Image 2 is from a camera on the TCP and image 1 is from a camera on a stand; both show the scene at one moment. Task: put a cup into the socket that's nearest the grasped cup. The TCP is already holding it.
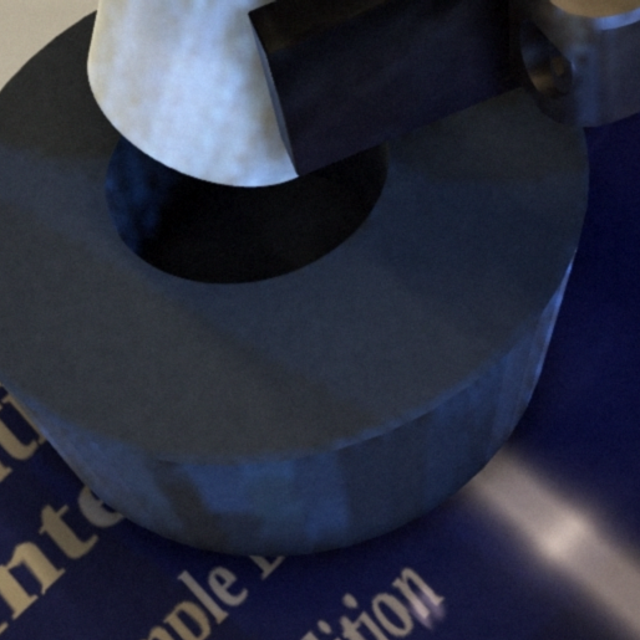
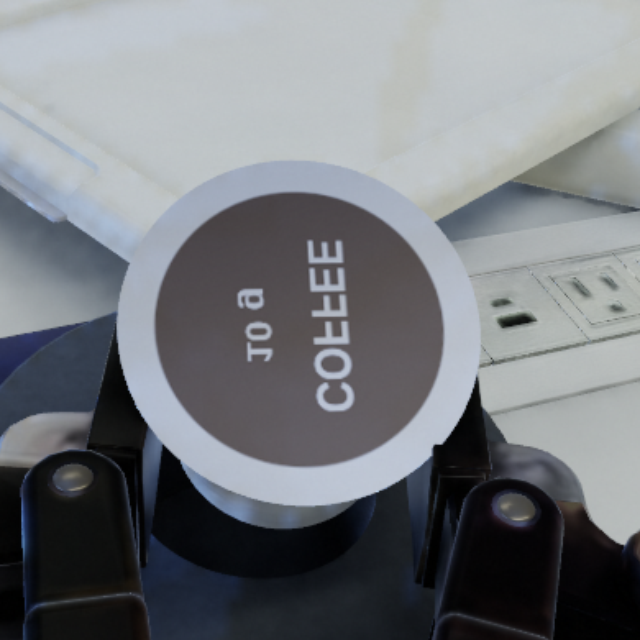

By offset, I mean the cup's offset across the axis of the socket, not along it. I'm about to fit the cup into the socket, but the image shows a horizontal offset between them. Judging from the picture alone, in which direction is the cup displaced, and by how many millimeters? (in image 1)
Left, 2.4 mm.
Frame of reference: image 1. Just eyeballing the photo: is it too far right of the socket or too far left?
It's too far left.
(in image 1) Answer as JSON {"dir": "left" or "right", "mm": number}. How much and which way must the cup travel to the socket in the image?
{"dir": "right", "mm": 2.4}
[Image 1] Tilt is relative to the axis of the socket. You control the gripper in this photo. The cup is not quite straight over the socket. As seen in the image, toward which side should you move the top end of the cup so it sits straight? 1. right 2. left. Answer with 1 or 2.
2
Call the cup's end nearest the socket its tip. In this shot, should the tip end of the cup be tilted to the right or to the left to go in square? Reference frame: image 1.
It should be tilted to the right.
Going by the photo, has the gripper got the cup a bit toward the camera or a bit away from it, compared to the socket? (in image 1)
A bit away from the camera, 3.5 mm.
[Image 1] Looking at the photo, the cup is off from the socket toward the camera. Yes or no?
No
